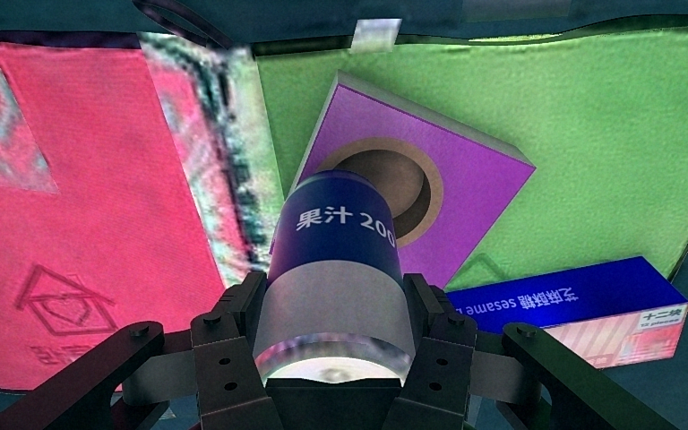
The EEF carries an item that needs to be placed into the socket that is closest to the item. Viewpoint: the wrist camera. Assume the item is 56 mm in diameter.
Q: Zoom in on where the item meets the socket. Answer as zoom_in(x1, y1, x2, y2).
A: zoom_in(180, 80, 530, 430)
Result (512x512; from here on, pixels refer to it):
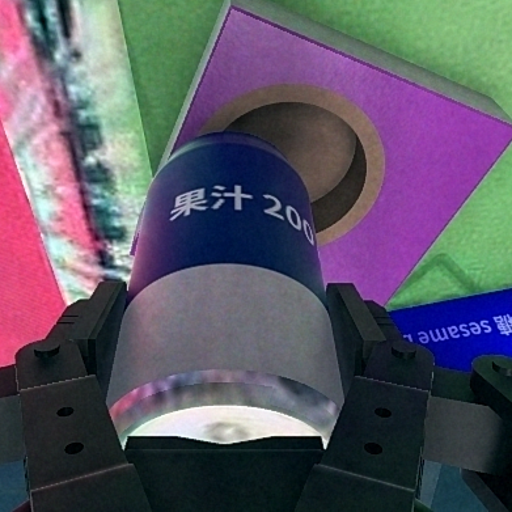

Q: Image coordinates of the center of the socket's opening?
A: (285, 176)

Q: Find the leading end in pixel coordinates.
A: (228, 190)

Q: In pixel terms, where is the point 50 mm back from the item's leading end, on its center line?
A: (227, 294)

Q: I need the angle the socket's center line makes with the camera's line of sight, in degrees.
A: 31.6°

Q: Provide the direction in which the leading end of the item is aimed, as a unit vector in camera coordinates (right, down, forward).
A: [-0.01, -0.61, 0.79]

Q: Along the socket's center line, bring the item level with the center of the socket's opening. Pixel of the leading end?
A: (228, 181)

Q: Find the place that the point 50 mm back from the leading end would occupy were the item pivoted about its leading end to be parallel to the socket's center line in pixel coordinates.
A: (226, 284)

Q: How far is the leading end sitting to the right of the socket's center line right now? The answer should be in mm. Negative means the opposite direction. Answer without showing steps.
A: -21

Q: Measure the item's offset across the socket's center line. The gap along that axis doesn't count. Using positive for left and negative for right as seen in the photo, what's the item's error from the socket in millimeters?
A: +21 mm

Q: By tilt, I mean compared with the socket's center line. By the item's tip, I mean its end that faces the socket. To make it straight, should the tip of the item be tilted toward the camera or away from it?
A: The tip should be tilted 4.5° away from the camera.

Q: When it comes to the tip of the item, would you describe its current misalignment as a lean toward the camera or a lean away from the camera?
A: Toward

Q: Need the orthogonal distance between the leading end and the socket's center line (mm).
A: 21 mm
